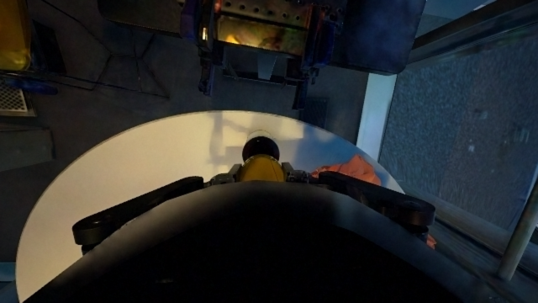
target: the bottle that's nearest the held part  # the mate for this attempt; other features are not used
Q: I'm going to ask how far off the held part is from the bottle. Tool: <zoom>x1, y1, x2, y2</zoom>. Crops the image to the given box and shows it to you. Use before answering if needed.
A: <zoom>200, 130, 300, 230</zoom>
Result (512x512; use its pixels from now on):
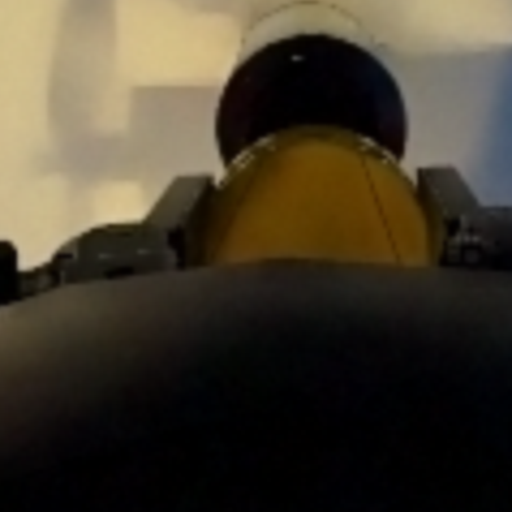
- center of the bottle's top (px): (314, 161)
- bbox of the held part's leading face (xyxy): [208, 124, 420, 328]
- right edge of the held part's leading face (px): (420, 222)
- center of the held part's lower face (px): (315, 228)
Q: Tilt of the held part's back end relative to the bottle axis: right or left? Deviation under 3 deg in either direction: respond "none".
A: none
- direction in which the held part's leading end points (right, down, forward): [-0.06, -0.16, 0.99]
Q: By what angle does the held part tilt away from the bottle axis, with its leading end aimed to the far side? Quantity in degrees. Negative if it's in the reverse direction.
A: 5.0
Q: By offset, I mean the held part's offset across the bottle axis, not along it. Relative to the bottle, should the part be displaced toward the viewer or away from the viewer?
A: Toward the viewer
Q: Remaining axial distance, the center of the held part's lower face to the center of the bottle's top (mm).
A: Unclear at this size: about 21 to 41 mm. A closer look would settle it.
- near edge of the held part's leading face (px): (308, 124)
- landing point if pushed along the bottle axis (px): (312, 172)
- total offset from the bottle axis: 2.8 mm
